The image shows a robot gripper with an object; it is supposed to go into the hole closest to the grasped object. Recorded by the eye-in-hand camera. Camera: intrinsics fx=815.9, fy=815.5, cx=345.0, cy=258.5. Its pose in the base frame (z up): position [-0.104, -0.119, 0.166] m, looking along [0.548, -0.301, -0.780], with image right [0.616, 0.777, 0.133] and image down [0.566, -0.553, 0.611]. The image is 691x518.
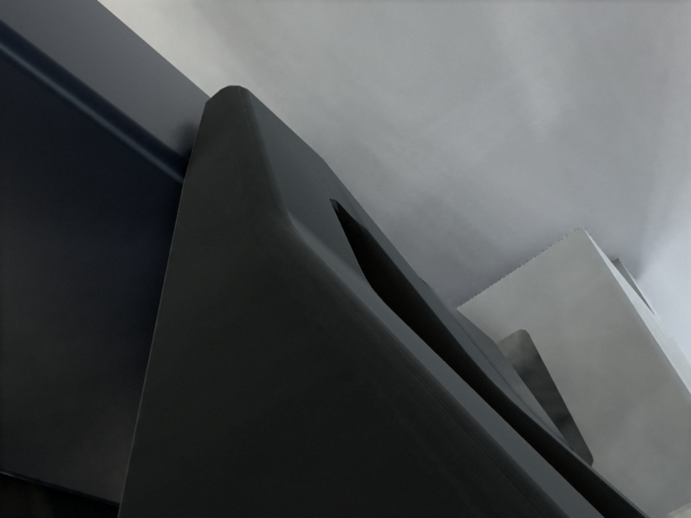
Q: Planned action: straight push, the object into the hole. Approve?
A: No. Twist the object 9 degrees clockwise, as seen from its rear end. Shift the object 4.0 mm up in the image and 1.7 mm away from the camera. Then guide it straight in.
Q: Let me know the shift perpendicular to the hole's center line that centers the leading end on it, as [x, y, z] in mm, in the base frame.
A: [-0.7, 2.3, -3.6]
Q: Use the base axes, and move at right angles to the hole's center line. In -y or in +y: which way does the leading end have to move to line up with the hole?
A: +y
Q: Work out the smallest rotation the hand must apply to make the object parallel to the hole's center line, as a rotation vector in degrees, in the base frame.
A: [0, -1, 2]
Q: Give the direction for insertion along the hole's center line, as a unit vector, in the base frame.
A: [0.98, 0.00, -0.20]
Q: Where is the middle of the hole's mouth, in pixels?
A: [469, 442]
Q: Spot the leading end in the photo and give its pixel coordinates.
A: [453, 461]
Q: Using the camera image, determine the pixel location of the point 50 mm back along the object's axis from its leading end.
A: [262, 353]
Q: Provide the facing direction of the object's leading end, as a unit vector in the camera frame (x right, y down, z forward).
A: [0.55, 0.43, 0.71]
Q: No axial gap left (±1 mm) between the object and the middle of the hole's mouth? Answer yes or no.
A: no
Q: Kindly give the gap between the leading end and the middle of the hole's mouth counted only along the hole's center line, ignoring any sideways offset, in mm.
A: 4.7 mm
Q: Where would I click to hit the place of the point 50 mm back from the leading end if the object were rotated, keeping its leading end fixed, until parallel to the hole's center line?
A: [252, 353]
